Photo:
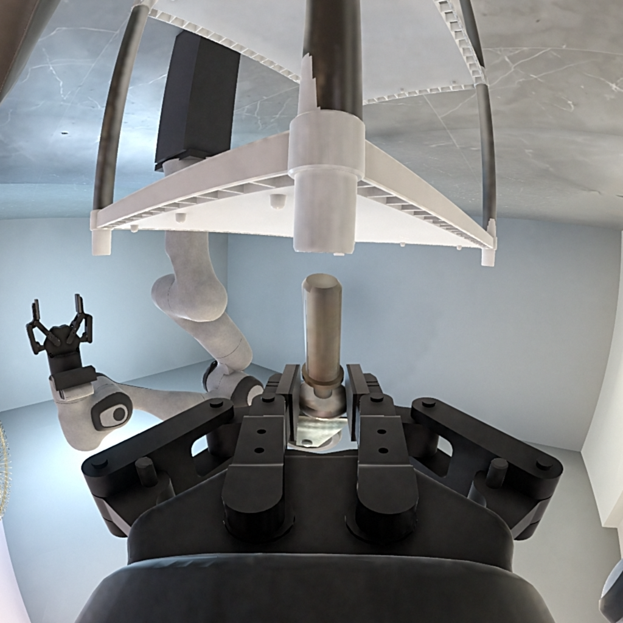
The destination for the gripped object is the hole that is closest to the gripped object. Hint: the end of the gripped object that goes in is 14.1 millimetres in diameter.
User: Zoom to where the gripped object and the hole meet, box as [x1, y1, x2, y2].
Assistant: [170, 210, 420, 460]
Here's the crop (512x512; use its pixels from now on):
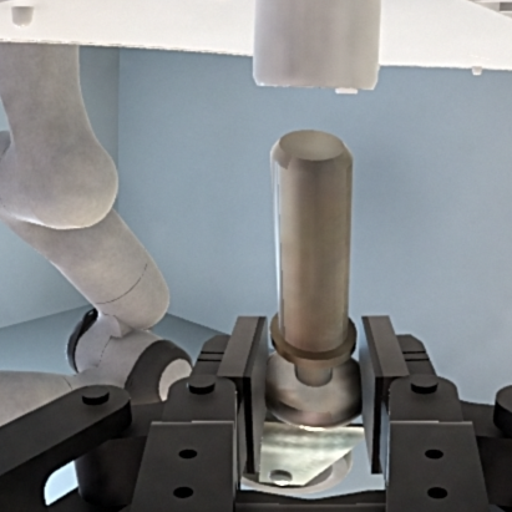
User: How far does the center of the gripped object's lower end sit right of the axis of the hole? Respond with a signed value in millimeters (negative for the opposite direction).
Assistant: 0
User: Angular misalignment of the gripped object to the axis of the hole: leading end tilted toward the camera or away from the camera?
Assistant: Toward
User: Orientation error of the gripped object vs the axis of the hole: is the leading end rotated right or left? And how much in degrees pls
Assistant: 0°
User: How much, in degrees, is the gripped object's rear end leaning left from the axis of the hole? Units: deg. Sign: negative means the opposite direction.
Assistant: 0
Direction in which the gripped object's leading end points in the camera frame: [0.00, -0.77, -0.63]
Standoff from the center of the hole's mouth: 9 mm
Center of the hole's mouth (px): (314, 87)
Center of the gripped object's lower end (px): (311, 143)
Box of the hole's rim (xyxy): [268, 85, 361, 89]
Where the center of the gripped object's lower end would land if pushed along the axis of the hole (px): (313, 87)
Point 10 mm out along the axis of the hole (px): (312, 148)
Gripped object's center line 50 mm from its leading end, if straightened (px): (300, 418)
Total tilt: 29°
